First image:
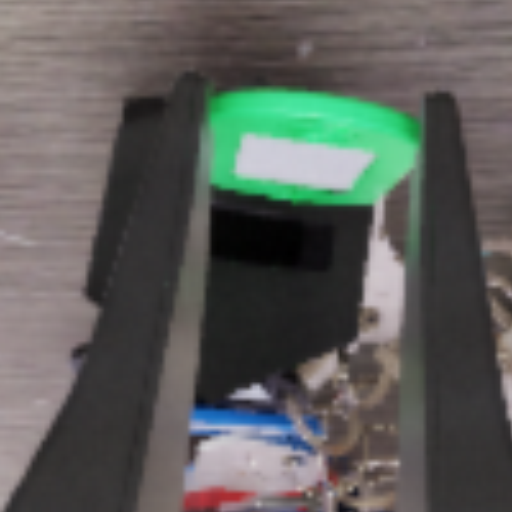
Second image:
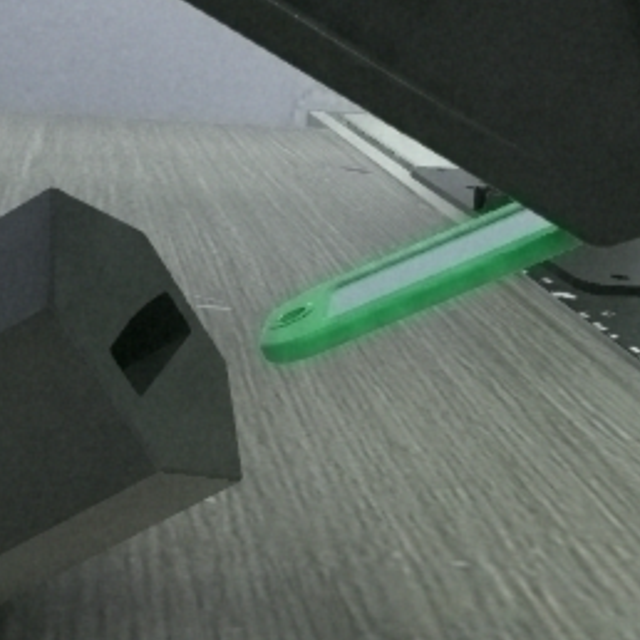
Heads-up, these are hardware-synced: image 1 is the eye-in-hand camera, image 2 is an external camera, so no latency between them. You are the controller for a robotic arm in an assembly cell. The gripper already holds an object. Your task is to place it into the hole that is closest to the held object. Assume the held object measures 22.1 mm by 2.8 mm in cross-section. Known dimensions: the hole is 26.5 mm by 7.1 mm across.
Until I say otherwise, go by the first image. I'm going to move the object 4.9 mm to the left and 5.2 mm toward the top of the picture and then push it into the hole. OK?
No. That move goes the wrong way. Swing the object's rear end 3° to the right and 7° toward the bottom of the picture, pivoting on its leading end. Move the object 4.9 mm to the left and 5.2 mm toward the bottom of the picture. Then guide it straight in.
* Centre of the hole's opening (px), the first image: [235, 232]
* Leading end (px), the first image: [284, 189]
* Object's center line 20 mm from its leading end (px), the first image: [298, 162]
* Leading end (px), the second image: [264, 338]
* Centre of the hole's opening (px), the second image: [153, 337]
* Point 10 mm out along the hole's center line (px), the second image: [222, 299]
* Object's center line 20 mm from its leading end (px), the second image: [423, 272]
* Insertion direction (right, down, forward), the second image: [-0.87, 0.45, 0.19]
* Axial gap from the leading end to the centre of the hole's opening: 13.1 mm
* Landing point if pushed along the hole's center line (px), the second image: [171, 389]
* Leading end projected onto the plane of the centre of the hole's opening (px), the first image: [272, 192]

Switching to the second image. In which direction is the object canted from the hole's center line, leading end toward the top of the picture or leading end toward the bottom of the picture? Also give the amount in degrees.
5° up

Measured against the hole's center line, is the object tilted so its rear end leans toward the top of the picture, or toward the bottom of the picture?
Down

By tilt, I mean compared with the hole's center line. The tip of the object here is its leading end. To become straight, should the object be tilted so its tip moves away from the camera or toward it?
It should be tilted so its tip moves away from the camera.
